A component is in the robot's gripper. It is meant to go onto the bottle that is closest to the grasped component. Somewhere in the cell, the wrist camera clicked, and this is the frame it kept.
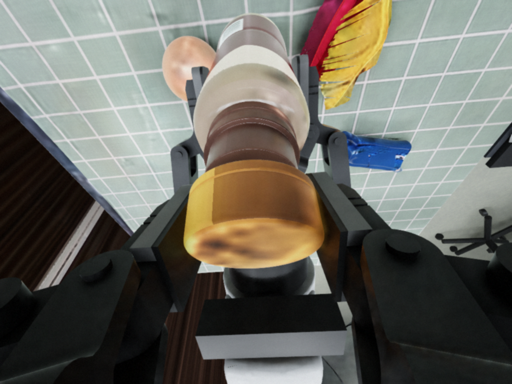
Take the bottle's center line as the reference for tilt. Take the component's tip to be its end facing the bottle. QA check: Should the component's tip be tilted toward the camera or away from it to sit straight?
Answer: The tip should be tilted 9° away from the camera.

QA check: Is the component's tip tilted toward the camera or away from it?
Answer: The tip is tilted 9° toward the camera.

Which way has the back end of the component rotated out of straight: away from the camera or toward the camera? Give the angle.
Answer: Away from the camera, 9°

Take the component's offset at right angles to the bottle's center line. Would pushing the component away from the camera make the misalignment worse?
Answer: No
